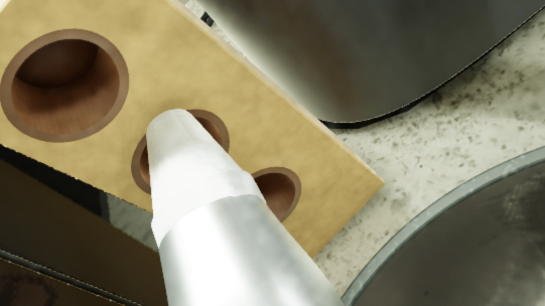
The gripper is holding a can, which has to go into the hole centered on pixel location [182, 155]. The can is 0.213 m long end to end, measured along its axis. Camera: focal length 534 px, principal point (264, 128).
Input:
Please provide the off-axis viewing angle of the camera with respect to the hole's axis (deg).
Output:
40 deg
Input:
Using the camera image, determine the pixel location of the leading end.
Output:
(167, 121)
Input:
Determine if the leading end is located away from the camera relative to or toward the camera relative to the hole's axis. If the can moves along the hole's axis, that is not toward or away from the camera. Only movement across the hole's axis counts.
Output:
toward
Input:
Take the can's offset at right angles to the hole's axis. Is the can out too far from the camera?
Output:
No
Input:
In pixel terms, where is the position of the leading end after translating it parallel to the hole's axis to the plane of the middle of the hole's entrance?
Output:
(164, 116)
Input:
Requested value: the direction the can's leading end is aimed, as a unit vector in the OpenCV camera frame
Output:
[-0.43, -0.76, 0.48]
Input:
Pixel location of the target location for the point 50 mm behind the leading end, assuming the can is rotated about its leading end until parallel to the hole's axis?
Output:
(218, 204)
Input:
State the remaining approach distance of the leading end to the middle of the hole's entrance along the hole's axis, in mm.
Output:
4 mm
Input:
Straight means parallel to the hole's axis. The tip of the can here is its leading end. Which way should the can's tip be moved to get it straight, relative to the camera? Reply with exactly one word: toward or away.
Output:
away
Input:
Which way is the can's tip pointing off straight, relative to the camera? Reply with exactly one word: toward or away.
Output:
toward
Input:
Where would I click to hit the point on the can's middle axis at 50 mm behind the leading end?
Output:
(219, 235)
